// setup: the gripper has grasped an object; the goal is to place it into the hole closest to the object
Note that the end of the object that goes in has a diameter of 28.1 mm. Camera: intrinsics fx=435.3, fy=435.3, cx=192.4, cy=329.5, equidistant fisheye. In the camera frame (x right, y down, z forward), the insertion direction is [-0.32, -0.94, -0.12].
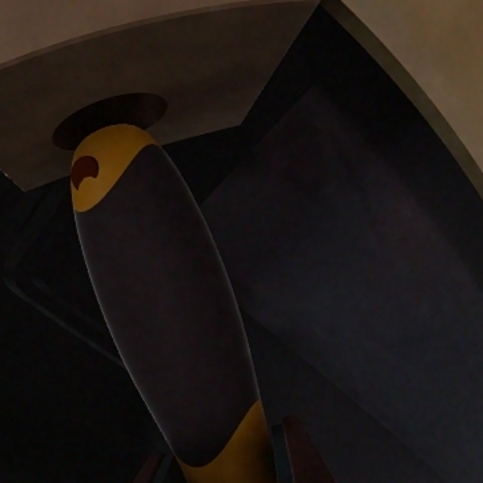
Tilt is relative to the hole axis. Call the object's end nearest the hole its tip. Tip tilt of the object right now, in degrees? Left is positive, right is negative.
+1.8°
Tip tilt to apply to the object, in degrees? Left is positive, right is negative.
-1.8°
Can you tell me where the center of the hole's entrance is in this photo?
[110, 123]
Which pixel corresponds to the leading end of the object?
[105, 134]
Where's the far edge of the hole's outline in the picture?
[115, 142]
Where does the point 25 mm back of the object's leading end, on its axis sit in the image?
[139, 227]
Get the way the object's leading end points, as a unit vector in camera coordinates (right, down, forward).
[-0.35, -0.93, -0.11]
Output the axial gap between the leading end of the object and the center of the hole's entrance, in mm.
1.5
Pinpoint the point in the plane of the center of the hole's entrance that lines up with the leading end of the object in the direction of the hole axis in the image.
[103, 129]
